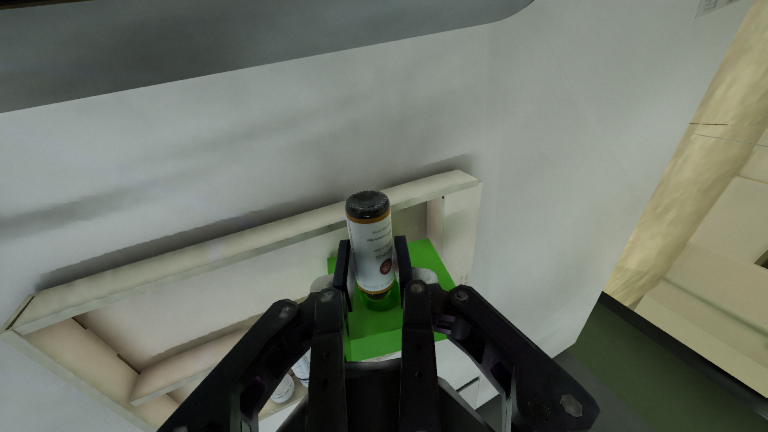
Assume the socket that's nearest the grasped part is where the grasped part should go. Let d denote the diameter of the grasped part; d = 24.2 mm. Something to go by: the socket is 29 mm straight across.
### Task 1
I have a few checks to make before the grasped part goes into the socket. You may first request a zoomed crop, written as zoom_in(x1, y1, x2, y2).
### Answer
zoom_in(280, 170, 450, 340)
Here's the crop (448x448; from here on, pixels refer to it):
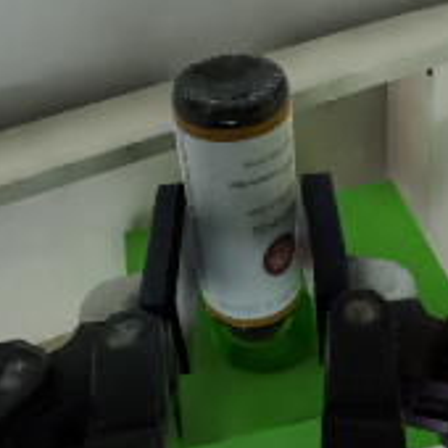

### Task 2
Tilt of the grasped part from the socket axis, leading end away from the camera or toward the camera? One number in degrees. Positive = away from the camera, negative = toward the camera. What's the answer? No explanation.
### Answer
-0.1

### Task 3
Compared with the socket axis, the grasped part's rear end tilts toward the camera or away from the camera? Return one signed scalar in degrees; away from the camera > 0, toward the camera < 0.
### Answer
0.1

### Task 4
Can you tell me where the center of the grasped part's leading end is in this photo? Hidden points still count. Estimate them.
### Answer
(255, 317)

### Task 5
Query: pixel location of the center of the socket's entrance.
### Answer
(267, 325)

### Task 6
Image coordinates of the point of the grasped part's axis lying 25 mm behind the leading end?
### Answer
(247, 245)

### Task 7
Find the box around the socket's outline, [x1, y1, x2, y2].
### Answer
[211, 283, 324, 373]

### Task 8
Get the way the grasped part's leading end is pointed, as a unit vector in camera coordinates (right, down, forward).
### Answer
[0.06, 0.83, 0.55]

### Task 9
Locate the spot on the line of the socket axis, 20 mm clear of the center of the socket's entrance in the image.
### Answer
(260, 270)

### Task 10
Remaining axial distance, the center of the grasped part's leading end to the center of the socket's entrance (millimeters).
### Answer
4.3 mm

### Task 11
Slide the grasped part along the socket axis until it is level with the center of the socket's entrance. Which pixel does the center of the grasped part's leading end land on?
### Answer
(257, 328)

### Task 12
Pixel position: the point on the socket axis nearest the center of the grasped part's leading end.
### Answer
(266, 314)
